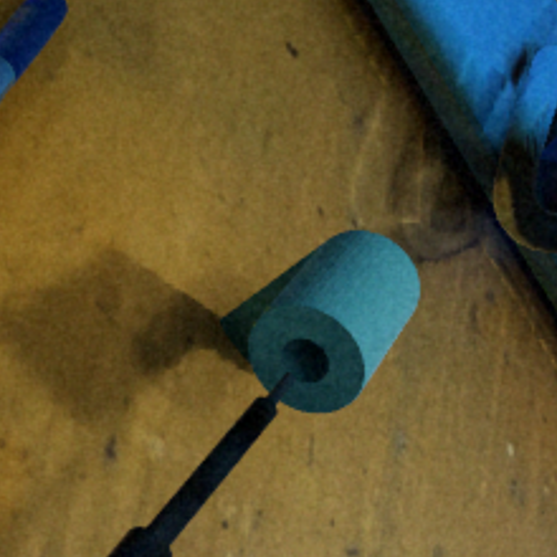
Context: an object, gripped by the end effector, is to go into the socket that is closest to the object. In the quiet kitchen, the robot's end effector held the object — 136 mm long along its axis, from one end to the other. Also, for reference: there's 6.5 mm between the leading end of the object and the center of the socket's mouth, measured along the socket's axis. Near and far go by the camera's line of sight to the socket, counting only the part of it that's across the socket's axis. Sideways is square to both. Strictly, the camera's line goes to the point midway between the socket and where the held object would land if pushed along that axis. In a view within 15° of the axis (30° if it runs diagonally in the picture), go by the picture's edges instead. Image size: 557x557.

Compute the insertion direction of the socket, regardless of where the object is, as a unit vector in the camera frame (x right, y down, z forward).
[0.46, -0.51, 0.73]
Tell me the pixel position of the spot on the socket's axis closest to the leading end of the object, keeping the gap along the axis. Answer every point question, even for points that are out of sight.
[291, 378]
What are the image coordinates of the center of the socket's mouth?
[305, 360]
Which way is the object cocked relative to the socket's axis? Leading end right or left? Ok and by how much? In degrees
1° right
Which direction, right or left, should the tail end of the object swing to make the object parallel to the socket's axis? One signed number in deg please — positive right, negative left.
1
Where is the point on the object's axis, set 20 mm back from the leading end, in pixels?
[236, 445]
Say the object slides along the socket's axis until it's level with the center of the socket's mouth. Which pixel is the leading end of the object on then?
[303, 360]
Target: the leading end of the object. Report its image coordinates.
[290, 377]
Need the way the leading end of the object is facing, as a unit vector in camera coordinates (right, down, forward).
[0.53, -0.58, 0.62]
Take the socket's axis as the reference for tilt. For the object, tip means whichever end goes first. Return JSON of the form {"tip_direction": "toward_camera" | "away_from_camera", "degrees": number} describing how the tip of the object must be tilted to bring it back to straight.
{"tip_direction": "away_from_camera", "degrees": 9}
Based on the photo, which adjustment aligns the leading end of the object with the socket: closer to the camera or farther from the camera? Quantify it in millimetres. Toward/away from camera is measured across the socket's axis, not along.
0 mm
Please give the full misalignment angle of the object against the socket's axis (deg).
9
